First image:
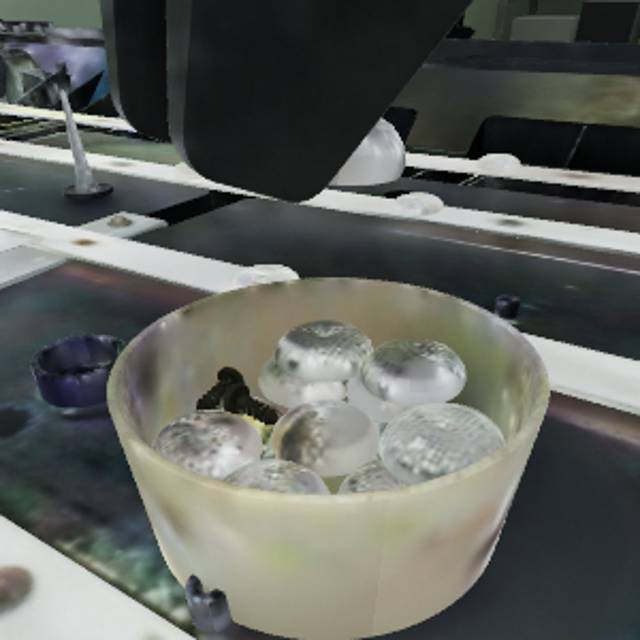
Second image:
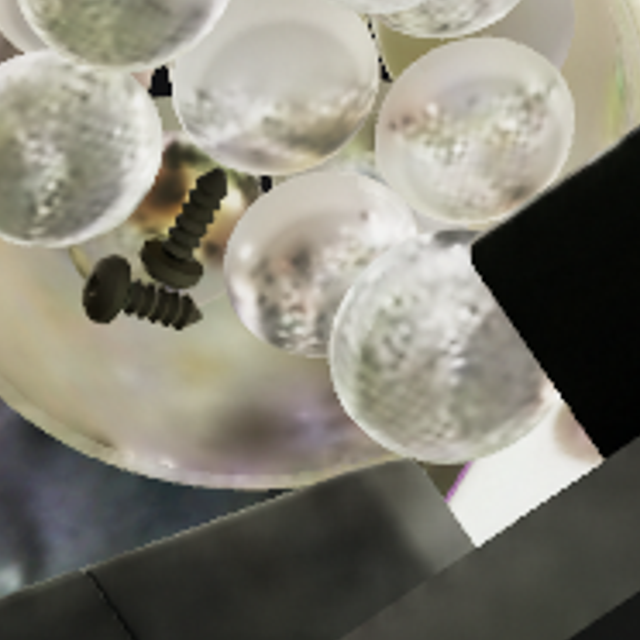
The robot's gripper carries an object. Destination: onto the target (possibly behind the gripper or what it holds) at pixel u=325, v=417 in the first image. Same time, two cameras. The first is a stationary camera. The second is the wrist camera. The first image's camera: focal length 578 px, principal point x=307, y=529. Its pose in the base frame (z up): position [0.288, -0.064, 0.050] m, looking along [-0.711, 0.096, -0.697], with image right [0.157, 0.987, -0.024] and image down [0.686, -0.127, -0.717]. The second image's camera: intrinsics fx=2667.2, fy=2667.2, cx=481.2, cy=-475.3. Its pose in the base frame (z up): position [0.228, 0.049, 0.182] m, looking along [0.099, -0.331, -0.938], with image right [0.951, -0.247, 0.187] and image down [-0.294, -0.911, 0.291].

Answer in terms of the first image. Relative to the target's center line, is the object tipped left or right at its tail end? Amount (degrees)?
right, 5.5°

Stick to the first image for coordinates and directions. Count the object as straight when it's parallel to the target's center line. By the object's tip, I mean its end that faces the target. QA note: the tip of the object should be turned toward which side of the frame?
Right

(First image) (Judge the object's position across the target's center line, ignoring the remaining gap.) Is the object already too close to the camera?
Yes

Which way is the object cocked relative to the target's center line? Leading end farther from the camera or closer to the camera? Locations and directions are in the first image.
closer

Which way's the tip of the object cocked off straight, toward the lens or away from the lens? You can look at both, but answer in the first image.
Toward

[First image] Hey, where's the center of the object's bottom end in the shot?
x=318, y=165

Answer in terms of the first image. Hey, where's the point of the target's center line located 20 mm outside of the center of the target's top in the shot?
x=325, y=268

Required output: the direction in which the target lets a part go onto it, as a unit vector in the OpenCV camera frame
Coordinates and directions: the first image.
[0.02, 0.72, 0.70]

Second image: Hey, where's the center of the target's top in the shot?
x=281, y=102

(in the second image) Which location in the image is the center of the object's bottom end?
x=451, y=338

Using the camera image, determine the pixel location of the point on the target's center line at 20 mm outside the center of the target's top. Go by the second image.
x=316, y=248

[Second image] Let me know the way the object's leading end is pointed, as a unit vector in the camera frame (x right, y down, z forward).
[-0.14, -0.20, 0.97]

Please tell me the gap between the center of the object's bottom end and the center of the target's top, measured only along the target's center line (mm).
31.7 mm

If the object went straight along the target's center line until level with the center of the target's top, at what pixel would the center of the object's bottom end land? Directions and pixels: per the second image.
x=376, y=93

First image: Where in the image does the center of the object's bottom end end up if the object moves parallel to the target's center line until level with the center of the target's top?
x=321, y=448
